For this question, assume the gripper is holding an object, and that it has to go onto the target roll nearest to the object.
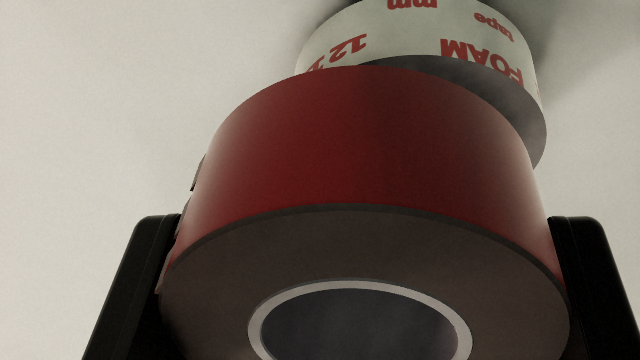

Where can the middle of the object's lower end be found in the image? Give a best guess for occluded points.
(361, 201)
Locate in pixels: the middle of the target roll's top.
(410, 152)
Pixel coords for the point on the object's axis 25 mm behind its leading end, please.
(356, 340)
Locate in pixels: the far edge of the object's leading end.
(364, 292)
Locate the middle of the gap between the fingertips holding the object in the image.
(362, 241)
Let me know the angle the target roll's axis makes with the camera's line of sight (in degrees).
51°
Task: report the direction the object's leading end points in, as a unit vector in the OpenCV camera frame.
[0.08, -0.70, 0.70]
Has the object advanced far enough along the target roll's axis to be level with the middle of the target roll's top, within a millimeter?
No
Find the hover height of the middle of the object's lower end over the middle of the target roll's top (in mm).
12.9 mm
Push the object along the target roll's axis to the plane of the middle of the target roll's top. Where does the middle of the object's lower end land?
(364, 140)
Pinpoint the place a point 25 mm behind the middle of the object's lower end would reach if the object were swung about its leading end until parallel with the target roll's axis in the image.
(354, 352)
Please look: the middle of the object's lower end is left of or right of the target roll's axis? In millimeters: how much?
Left, 8.3 mm
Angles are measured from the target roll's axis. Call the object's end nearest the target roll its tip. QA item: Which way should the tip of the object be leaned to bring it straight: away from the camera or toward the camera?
The tip should be leaned 9° toward the camera.
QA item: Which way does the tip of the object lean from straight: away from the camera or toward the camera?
The tip leans 9° away from the camera.
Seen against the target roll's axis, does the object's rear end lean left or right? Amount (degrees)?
Right, 1°
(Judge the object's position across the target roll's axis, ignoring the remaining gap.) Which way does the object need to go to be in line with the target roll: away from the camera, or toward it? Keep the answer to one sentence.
It needs to go away from the camera.
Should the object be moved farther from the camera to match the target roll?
Yes
